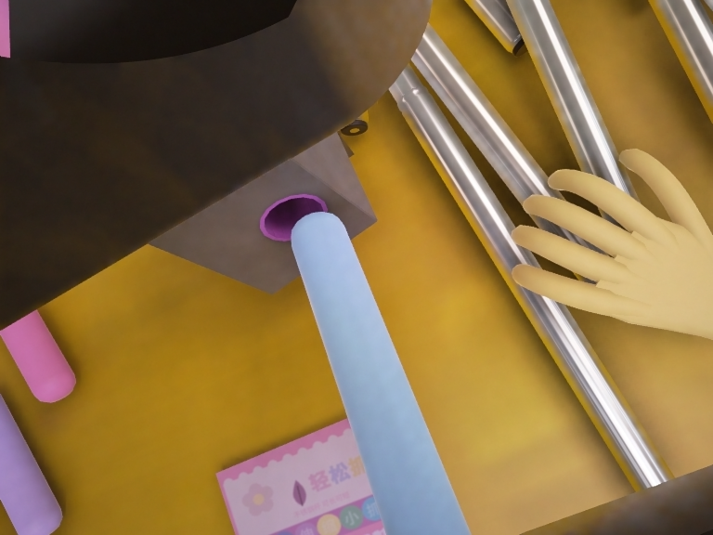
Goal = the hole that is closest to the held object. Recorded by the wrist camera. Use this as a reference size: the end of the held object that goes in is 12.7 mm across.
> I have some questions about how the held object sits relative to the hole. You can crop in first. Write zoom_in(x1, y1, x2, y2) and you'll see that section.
zoom_in(150, 110, 440, 400)
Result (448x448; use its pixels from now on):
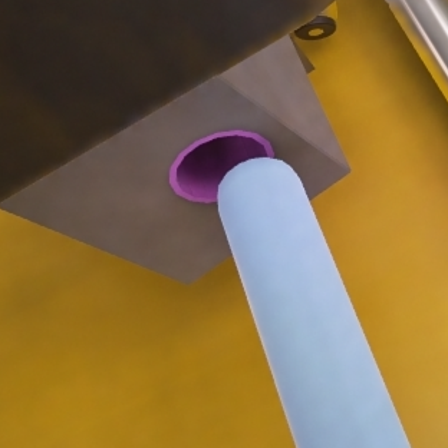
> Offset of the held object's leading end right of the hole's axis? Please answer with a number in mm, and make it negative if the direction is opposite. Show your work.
Leading end at (254, 182), hole at (222, 168)
Gap along the axis ≈ 4.3 mm
Pushed straight in, it lands at (246, 160)
Its miss has a component of 25.3 px right
Scale that way ≈ 6.74 px/mm
Offset = 25.3 / 6.74 = 3.8 mm
Answer: 3.8
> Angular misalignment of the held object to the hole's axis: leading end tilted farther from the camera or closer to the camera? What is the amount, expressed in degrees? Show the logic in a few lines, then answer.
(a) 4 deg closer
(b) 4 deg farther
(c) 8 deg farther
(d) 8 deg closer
Leading end at (254, 182)
30 mm back along its center line: (317, 351)
If it were straight, that would be at (322, 357)
The difference has a component of 6.2 px closer to the camera
At about 3.22 px/mm, that's 6.2 / 3.22 = 1.9 mm
Its tail end leans asin(1.9 / 30) = 4° that way, so its leading end points farther from the camera
Answer: b
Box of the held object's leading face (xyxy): [215, 153, 293, 209]
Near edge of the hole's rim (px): (210, 139)
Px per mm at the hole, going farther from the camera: 4.1
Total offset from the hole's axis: 3.8 mm
